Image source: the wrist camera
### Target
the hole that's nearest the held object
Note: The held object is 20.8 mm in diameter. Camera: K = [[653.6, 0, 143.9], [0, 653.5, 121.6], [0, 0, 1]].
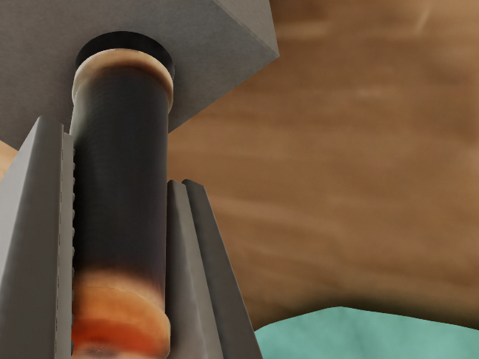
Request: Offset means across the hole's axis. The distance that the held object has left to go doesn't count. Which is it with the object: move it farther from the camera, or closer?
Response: Move it farther from the camera, 1.5 mm.
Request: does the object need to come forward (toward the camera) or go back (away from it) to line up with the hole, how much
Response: back, 1.5 mm
